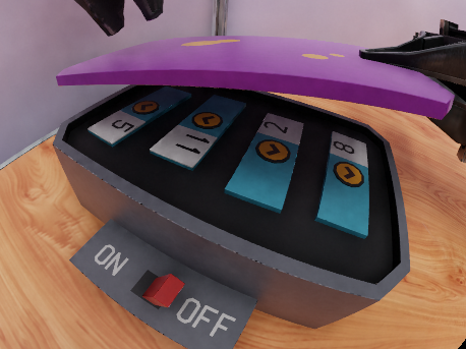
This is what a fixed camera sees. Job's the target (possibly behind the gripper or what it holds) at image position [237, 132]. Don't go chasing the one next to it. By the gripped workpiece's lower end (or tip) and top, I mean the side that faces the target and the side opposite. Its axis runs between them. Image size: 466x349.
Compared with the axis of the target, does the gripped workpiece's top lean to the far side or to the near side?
far side
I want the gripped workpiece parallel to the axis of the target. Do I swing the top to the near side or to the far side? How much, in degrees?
5° to the near side
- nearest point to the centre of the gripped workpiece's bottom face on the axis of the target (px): (245, 69)
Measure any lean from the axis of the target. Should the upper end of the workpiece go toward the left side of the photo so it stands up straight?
No
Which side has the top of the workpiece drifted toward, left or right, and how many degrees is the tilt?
Left, 7°
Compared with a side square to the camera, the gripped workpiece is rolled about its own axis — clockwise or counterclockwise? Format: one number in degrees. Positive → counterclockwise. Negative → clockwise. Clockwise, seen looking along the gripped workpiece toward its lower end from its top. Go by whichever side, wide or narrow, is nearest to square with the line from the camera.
-14
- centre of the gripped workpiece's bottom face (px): (242, 54)
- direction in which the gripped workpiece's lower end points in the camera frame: [0.07, 0.86, 0.50]
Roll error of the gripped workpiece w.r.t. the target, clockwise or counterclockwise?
counterclockwise
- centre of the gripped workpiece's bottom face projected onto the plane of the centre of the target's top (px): (236, 108)
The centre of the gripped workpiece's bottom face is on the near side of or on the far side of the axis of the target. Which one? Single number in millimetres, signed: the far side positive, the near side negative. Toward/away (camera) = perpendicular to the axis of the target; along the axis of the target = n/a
+27.1
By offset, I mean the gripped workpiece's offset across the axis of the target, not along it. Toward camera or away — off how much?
27.1 mm away from the camera.
